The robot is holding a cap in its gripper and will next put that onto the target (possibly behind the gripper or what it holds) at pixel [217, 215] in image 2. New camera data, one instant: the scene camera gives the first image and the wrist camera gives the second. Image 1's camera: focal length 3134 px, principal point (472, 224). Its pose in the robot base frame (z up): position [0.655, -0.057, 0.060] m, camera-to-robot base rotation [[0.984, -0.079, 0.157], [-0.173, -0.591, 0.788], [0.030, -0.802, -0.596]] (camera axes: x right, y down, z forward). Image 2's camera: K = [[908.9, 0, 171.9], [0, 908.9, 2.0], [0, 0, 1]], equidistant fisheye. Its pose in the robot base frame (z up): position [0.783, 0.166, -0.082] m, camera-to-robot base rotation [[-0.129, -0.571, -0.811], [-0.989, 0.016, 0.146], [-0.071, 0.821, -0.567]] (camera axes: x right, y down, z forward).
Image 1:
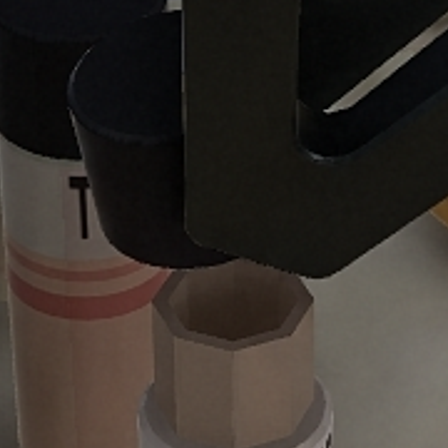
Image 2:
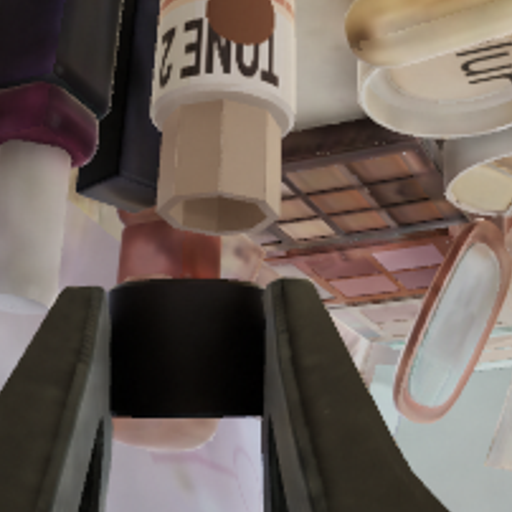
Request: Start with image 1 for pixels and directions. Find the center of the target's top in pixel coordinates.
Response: (233, 299)
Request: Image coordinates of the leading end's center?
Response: (204, 204)
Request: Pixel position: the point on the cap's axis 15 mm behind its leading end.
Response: (174, 79)
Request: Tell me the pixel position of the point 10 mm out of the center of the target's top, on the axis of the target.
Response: (232, 215)
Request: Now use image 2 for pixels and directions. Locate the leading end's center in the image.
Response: (187, 288)
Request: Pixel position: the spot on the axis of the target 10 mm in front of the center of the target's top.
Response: (213, 292)
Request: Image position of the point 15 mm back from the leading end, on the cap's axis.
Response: (187, 409)
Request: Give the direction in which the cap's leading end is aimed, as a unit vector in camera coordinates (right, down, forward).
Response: [0.00, -0.90, 0.43]
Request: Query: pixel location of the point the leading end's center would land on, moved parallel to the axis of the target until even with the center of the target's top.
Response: (191, 221)
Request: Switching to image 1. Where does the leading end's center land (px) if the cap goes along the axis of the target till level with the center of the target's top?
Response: (206, 279)
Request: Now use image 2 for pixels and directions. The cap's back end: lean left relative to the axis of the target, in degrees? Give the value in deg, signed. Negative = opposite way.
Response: -4
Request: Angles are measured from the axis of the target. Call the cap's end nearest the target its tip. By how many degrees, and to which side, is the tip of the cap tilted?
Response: 4° to the left
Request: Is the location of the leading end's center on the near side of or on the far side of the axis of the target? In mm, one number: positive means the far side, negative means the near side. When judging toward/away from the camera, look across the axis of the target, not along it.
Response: 3
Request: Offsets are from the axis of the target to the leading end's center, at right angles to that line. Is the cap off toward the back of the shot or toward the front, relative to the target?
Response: Toward the back
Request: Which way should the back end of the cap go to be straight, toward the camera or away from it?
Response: Toward the camera, by 9°.
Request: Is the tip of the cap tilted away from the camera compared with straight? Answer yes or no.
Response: no
